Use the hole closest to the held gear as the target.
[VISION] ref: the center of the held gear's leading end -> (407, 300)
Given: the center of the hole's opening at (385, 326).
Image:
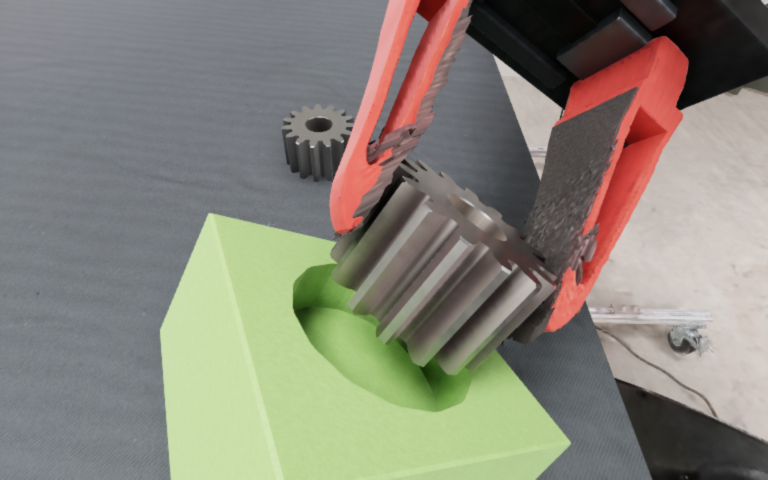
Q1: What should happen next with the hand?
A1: Swing the held gear's rear end 5° left, pivoting on its leading end. Shift the held gear 2 mm to the near side. Then guide it straight in.

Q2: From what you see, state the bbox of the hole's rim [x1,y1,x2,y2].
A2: [292, 263, 470, 411]

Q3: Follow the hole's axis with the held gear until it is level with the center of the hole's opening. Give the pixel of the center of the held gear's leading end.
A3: (391, 324)
